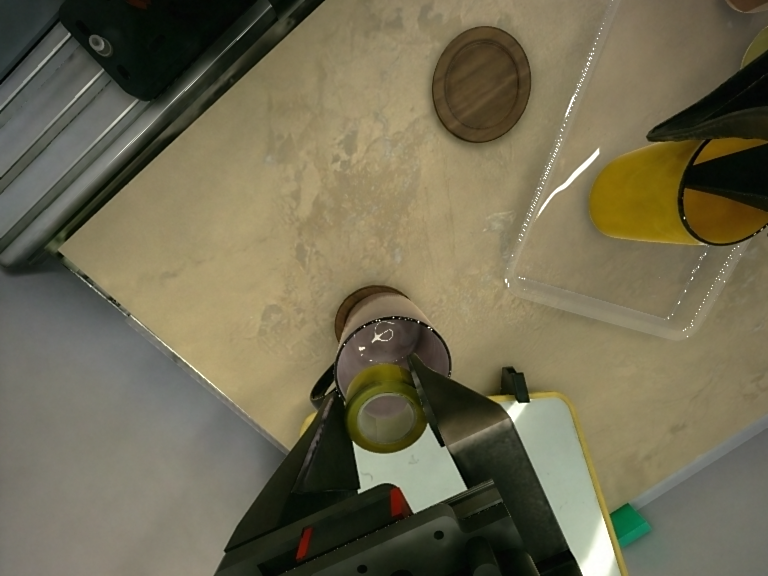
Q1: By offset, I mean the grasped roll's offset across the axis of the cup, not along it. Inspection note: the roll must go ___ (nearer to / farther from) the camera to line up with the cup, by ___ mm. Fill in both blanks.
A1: Farther from, 6.4 mm
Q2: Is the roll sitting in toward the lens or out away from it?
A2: in
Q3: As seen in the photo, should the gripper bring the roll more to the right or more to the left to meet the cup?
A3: It should bring it more to the right.
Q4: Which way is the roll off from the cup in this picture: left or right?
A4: left
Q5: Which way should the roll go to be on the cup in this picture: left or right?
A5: right
